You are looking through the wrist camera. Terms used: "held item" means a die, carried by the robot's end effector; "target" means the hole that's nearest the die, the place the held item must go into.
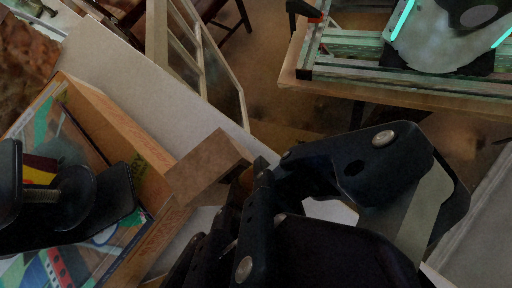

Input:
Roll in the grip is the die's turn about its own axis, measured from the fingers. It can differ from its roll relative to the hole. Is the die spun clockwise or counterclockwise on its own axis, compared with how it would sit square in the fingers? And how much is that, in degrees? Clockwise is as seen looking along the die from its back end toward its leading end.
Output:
clockwise, 10°
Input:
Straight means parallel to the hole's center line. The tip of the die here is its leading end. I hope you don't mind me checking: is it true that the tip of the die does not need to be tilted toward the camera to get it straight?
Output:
Yes
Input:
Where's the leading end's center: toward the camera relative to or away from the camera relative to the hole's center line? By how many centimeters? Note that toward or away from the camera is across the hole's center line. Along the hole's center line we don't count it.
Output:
Unclear from this view: somewhere between 0.2 cm away and 1.2 cm away. A closer look or another angle would help.
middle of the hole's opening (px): (233, 175)
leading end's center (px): (247, 170)
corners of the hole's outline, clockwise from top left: (217, 182), (239, 163), (248, 168), (228, 184)
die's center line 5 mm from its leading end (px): (251, 175)
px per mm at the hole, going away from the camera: 0.4
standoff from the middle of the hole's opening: 0.2 cm
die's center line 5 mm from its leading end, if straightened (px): (251, 175)
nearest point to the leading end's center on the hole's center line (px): (235, 176)
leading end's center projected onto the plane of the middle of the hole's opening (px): (246, 169)
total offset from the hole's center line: 1.2 cm
